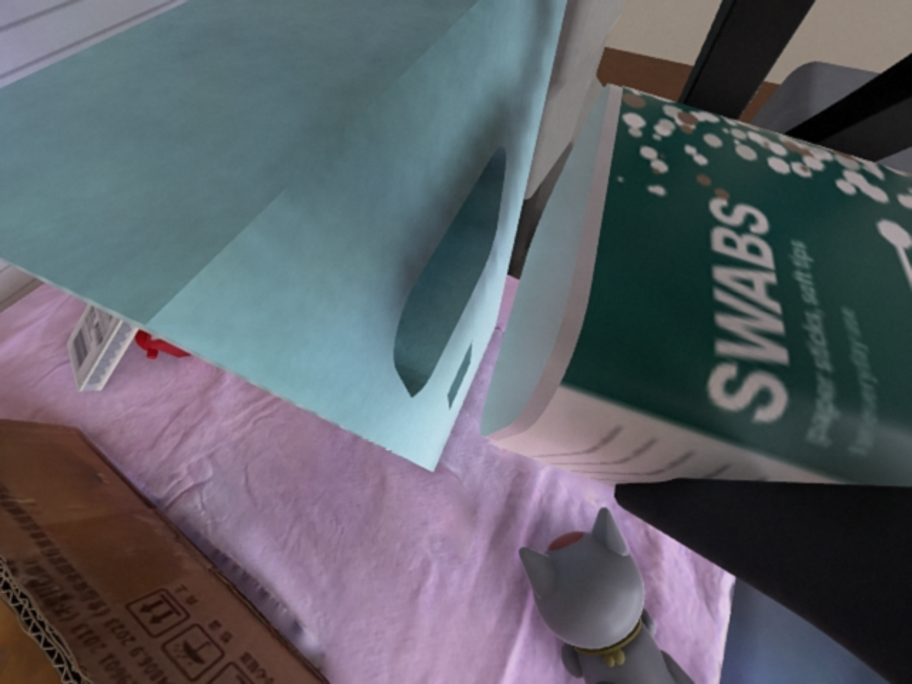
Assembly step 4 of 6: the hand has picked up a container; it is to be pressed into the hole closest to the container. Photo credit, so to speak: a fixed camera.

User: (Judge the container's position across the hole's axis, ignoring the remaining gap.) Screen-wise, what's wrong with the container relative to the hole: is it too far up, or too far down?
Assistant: It's too far up on the screen.
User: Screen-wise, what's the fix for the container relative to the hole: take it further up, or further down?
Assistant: Take it further down on the screen.
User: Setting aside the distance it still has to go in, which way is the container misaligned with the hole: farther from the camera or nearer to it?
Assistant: Nearer
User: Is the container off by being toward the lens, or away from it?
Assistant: Toward the lens, 16.9 mm.
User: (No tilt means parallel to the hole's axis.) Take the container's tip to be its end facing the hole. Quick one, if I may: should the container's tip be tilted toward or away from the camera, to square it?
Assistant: Away
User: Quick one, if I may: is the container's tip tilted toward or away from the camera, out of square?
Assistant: Toward
